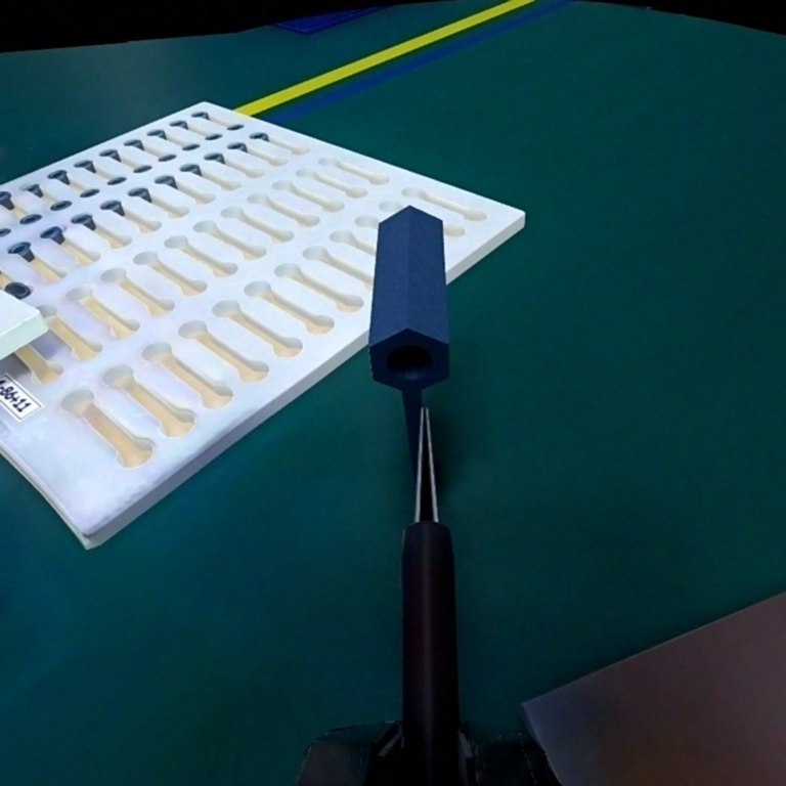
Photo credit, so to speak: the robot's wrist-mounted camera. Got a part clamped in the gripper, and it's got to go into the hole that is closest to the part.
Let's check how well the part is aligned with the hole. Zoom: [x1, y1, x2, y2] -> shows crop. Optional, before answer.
[280, 320, 540, 580]
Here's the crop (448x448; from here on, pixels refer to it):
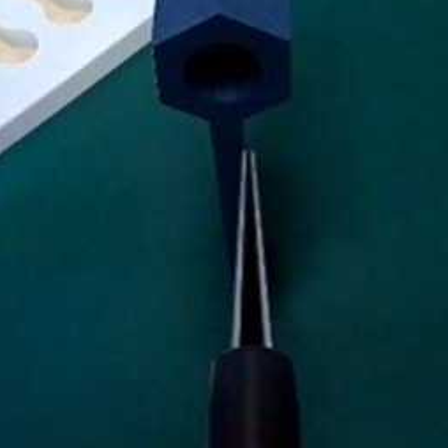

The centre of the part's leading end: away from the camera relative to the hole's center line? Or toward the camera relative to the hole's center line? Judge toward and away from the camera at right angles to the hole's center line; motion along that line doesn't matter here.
Toward

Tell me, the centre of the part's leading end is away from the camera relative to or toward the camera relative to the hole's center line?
Toward

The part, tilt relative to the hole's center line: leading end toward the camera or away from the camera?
Toward

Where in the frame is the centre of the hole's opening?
(222, 73)

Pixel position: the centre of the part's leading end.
(248, 151)

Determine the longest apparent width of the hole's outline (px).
79 px

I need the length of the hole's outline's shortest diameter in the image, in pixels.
58 px

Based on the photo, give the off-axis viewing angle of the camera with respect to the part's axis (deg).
64.5°

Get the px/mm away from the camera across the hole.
6.3

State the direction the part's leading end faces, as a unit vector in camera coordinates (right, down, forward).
[0.01, -0.89, 0.45]

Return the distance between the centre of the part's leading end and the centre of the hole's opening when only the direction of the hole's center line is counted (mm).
13 mm

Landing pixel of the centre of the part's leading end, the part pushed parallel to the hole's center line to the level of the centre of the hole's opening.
(248, 69)

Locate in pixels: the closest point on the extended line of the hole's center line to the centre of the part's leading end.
(221, 155)

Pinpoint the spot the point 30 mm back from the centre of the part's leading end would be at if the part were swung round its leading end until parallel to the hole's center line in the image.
(251, 397)
